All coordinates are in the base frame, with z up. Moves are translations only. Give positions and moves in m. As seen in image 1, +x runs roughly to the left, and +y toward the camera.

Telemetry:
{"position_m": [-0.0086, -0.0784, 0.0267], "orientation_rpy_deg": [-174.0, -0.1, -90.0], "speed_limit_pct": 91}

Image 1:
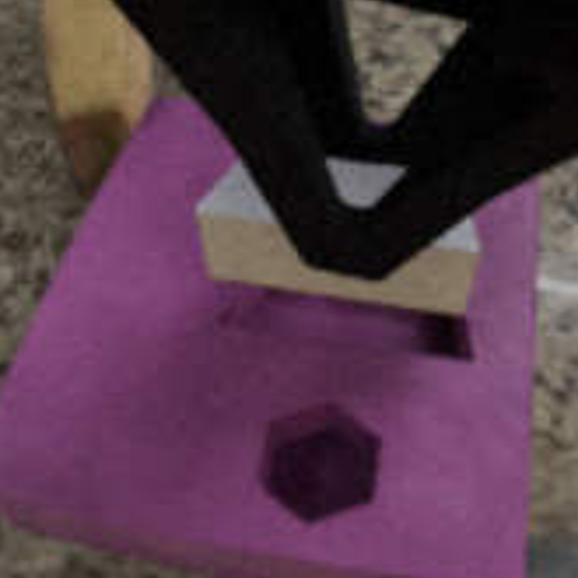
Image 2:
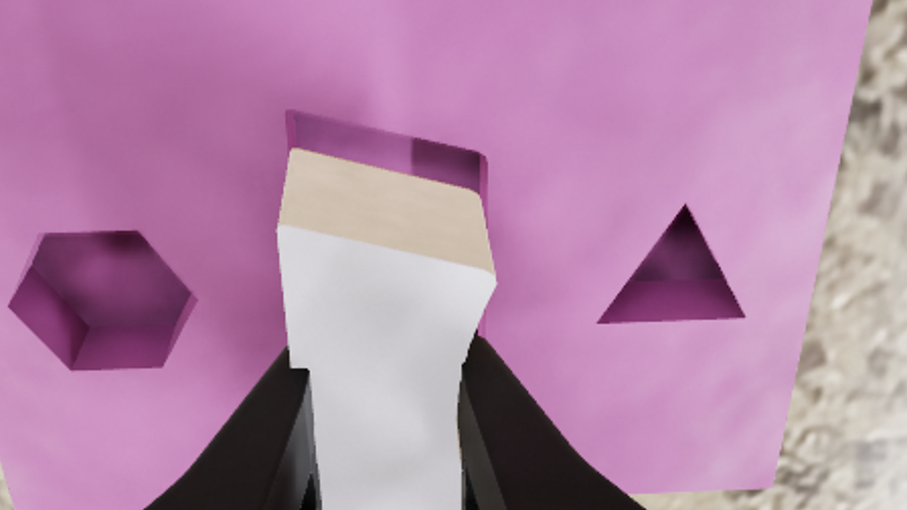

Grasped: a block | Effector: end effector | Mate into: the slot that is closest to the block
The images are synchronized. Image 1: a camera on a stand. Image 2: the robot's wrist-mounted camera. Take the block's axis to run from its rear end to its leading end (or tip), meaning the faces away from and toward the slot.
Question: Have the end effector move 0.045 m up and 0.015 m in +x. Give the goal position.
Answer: [0.0064, -0.0784, 0.0717]
